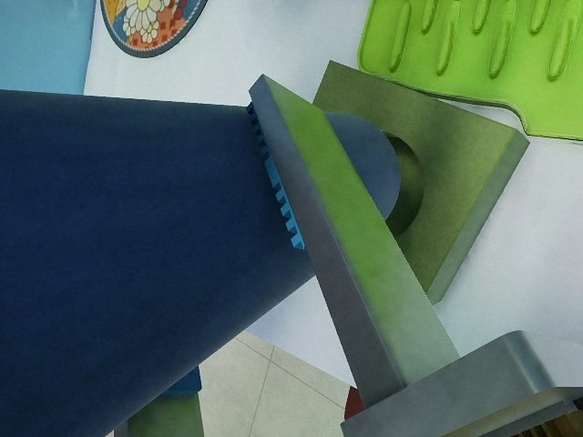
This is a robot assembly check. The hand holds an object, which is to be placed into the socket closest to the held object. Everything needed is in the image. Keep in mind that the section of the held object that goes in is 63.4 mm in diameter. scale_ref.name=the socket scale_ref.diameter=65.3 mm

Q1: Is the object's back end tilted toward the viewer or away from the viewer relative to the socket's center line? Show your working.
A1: Leading end at x=338, y=177
50 mm back along its center line: x=295, y=190
If it were straight, that would be at x=279, y=170
The difference has a component of 16.0 px toward the viewer
At about 2.01 px/mm, that's 16.0 / 2.01 = 8.0 mm
Its back end leans asin(8.0 / 50) = 9° that way, so its leading end points away from the viewer
=> toward

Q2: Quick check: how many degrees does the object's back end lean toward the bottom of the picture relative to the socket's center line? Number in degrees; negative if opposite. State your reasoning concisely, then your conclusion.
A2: Leading end at x=338, y=177
50 mm back along its center line: x=295, y=190
If it were straight, that would be at x=279, y=170
The difference has a component of 18.2 px toward the bottom of the picture
At about 2.47 px/mm, that's 18.2 / 2.47 = 7.4 mm
Its back end leans asin(7.4 / 50) = 9° that way, so its leading end points toward the top of the picture
=> 9

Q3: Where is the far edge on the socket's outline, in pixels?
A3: x=317, y=182

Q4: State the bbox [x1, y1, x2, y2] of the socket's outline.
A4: [317, 130, 424, 245]

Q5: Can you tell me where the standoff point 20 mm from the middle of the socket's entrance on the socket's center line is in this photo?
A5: x=350, y=186

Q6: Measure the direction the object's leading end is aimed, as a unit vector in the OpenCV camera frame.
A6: [0.44, -0.19, 0.88]

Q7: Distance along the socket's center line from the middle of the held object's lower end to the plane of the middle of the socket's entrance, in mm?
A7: 34.2 mm

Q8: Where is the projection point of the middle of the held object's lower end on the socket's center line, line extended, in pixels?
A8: x=337, y=185

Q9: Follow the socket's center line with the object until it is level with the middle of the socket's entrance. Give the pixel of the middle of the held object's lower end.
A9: x=367, y=181

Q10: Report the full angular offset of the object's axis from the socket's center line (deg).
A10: 13°
